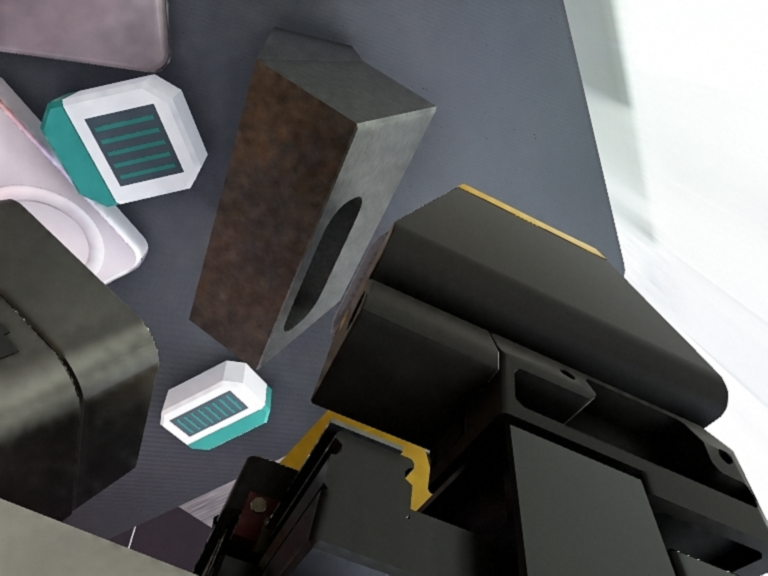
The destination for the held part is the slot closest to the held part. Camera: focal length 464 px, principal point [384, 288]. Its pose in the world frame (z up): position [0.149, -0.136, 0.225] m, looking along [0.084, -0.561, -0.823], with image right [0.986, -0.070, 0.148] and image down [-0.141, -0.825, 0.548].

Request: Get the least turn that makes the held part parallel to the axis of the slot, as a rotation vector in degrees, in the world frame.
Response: [1, 2, 0]

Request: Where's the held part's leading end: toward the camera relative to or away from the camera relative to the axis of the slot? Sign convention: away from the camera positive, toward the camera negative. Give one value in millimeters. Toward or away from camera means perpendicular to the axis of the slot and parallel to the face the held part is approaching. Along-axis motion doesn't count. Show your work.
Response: Leading end at [355, 279], slot at [321, 268]
Gap along the axis ≈ 11.9 mm
Pushed straight in, it lands at [326, 259]
Its miss has a component of 1.6 px toward the camera
Scale that way ≈ 0.83 px/mm
Offset = 1.6 / 0.83 = 1.9 mm
=> -1.9

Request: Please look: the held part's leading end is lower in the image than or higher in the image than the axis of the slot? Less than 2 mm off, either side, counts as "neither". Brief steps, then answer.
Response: Leading end at [355, 279], slot at [321, 268]
Gap along the axis ≈ 11.9 mm
Pushed straight in, it lands at [326, 259]
Its miss has a component of 10.3 px up in the image
Scale that way ≈ 3.04 px/mm
Offset = 10.3 / 3.04 = 3.4 mm
=> Higher

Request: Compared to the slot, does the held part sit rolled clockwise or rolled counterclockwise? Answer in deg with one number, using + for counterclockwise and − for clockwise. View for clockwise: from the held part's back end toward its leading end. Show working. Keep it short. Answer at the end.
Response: Across its leading end, its midline runs from [334, 321] to [380, 230]
Matched to the slot, that would run from [333, 321] to [380, 230]
So it's rolled about 1° counterclockwise
=> 1

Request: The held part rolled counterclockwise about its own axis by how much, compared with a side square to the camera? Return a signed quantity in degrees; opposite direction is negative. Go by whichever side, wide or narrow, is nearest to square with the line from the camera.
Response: 36

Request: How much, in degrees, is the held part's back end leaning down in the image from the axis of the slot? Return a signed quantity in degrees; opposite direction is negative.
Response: 1

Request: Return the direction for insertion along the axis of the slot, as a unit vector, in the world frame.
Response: [-0.71, 0.44, -0.55]

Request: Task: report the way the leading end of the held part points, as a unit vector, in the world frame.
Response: [-0.69, 0.44, -0.57]
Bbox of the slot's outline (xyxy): [284, 196, 362, 331]
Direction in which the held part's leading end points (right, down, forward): [-0.80, -0.58, 0.17]
